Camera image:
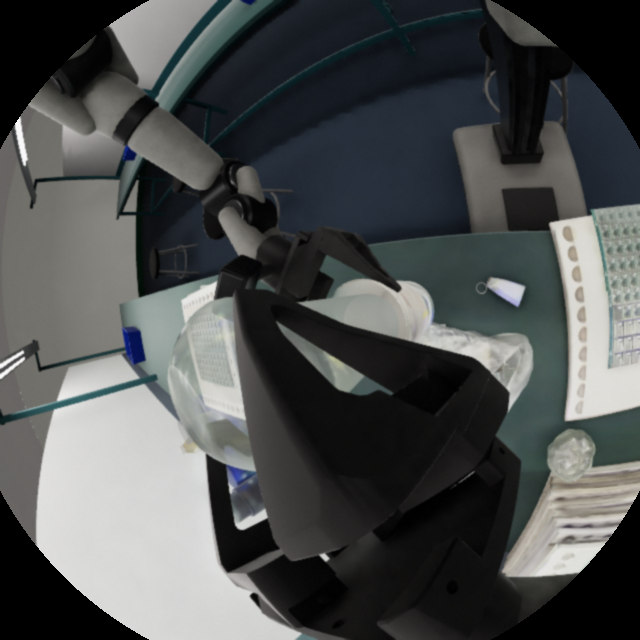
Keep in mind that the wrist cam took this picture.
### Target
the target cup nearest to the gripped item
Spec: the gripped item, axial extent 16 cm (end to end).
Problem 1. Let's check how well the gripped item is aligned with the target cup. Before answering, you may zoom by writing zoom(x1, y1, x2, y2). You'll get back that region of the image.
zoom(130, 140, 500, 510)
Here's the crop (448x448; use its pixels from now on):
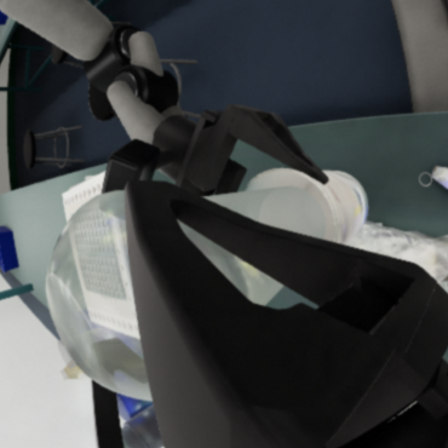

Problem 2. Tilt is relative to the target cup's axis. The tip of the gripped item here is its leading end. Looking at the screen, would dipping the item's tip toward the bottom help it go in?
Yes

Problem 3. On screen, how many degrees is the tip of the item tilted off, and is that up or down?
2.9°, up

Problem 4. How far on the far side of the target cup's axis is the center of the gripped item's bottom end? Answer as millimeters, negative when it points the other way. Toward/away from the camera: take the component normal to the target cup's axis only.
-13

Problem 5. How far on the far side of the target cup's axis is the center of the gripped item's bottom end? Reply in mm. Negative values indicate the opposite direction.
-13

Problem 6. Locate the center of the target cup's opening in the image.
[281, 227]

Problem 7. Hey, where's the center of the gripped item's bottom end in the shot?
[290, 223]

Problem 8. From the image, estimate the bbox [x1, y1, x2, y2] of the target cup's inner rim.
[236, 171, 335, 280]

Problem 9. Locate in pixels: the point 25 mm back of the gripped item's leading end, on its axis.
[273, 231]

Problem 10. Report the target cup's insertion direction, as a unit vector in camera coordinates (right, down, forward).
[0.61, -0.16, 0.77]

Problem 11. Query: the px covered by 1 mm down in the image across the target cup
1.3

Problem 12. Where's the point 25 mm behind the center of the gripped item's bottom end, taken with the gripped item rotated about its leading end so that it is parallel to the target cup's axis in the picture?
[273, 230]

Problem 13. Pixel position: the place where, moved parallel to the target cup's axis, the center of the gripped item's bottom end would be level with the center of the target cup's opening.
[295, 221]

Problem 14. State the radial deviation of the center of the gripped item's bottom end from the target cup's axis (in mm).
13
